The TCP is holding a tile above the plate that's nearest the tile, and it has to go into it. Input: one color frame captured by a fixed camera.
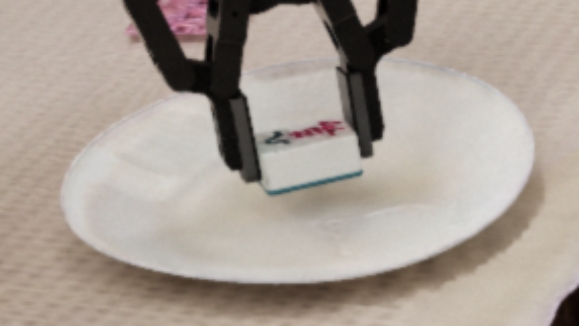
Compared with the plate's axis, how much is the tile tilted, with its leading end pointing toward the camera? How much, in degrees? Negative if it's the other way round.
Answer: 7
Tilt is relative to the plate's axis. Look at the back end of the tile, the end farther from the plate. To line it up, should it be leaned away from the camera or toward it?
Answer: Toward it
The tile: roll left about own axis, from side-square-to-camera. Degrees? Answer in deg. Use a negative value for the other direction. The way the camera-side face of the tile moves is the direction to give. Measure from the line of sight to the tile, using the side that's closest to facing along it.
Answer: -9
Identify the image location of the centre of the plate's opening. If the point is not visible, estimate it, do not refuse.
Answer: (305, 187)
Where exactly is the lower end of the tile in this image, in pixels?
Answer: (308, 176)
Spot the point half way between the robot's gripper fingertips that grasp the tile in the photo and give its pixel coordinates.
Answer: (304, 154)
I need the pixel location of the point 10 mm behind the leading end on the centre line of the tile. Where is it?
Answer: (304, 154)
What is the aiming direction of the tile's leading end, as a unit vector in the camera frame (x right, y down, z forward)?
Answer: [0.14, 0.93, 0.33]
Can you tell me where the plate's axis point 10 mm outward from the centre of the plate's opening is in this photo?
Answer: (302, 166)
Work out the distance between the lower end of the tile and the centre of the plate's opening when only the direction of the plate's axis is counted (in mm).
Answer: 5
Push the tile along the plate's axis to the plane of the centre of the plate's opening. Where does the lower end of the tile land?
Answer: (309, 187)
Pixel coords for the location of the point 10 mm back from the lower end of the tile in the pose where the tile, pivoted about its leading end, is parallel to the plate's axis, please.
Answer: (305, 154)
